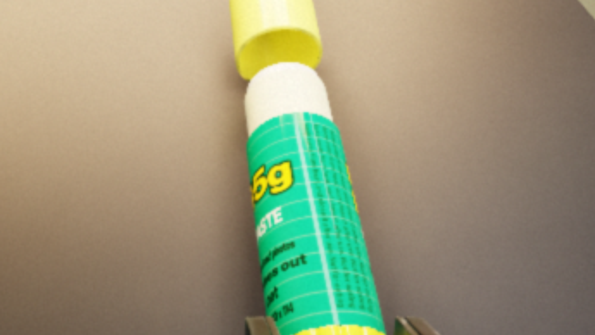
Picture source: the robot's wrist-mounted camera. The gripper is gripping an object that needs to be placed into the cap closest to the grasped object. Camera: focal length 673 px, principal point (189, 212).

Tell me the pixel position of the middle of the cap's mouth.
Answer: (278, 58)
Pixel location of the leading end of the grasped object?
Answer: (283, 88)
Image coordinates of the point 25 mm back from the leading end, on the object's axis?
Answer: (293, 145)
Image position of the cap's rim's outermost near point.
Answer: (274, 30)
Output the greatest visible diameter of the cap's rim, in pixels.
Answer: 81
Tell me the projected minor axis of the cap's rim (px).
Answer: 54
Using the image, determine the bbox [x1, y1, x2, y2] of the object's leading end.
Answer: [246, 60, 320, 114]
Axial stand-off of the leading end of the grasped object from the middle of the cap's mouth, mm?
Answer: 14 mm
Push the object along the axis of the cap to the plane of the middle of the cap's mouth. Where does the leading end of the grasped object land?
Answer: (278, 57)
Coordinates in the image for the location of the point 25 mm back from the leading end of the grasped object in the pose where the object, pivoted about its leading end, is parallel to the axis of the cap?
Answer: (292, 150)
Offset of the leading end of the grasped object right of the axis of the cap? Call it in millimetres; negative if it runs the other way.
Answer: 0
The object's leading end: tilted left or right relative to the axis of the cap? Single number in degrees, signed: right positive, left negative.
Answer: -1
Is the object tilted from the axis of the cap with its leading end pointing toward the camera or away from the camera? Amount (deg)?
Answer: 5° away
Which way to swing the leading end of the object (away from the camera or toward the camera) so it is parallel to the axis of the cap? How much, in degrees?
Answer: 5° toward
